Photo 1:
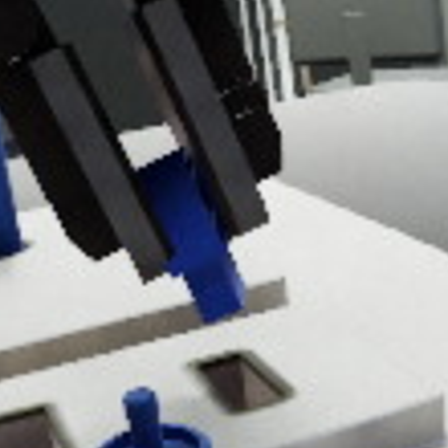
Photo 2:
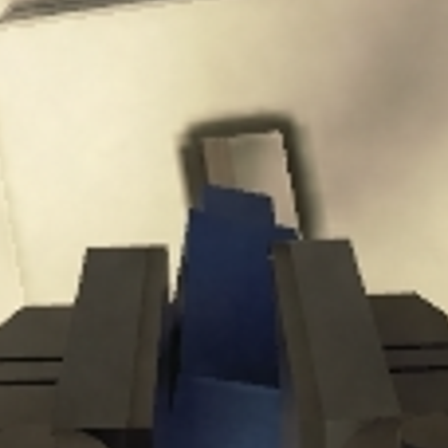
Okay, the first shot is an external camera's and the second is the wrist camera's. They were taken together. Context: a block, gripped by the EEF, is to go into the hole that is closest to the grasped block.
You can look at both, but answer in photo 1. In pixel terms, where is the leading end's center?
(226, 304)

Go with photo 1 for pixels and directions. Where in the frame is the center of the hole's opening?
(237, 379)

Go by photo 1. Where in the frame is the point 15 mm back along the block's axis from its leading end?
(186, 219)

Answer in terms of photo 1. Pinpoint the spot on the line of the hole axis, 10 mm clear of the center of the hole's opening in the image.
(230, 324)

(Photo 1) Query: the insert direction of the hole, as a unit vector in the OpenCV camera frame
[0.15, 0.92, 0.35]

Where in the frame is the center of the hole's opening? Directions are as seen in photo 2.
(256, 236)

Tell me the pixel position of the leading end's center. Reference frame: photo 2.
(221, 277)

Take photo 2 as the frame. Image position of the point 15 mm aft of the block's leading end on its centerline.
(224, 361)

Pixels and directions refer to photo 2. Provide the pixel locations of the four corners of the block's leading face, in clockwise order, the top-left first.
(202, 183), (273, 193), (240, 367), (171, 358)

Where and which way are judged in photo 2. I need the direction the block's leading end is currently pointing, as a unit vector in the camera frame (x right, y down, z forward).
[0.00, -0.35, 0.94]

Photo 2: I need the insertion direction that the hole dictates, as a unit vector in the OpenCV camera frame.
[0.27, -0.16, 0.95]

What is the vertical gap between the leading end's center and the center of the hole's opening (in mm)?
13

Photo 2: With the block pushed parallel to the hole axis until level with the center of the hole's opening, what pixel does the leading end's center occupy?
(256, 239)

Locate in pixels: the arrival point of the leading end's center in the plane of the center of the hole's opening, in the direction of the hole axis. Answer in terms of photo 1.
(237, 378)

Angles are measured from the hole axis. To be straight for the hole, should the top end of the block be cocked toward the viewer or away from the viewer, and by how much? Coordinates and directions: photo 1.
Toward the viewer, 9°

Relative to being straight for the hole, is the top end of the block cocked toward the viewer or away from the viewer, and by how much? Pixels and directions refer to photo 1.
Away from the viewer, 9°

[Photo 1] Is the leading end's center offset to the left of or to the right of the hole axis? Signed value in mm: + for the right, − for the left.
0

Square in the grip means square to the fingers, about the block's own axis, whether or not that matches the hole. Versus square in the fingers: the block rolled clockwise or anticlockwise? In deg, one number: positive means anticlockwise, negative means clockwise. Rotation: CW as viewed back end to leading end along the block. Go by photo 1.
-11

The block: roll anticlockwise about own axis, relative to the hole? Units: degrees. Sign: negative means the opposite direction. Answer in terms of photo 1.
-20

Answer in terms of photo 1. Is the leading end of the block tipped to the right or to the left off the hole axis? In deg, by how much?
17° right

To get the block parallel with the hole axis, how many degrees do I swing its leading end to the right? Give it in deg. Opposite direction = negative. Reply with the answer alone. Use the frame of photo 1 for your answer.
-17

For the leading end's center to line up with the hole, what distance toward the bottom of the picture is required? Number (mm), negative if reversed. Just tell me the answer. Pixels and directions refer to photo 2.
0

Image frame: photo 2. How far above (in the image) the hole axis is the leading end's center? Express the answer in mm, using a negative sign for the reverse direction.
0
